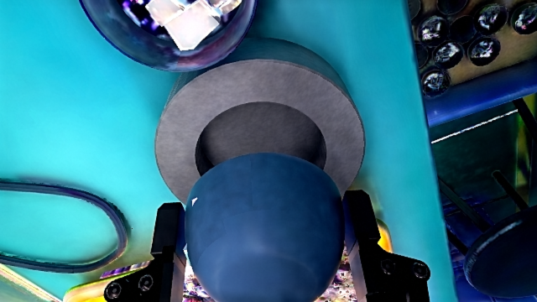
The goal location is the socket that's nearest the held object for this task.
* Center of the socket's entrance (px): (261, 159)
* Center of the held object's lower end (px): (264, 214)
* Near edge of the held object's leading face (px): (261, 152)
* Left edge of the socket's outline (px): (195, 163)
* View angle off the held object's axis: 46°
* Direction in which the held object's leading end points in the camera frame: [-0.04, -0.58, 0.81]
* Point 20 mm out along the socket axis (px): (262, 187)
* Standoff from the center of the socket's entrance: 37 mm
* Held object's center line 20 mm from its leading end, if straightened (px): (266, 256)
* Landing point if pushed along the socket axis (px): (261, 157)
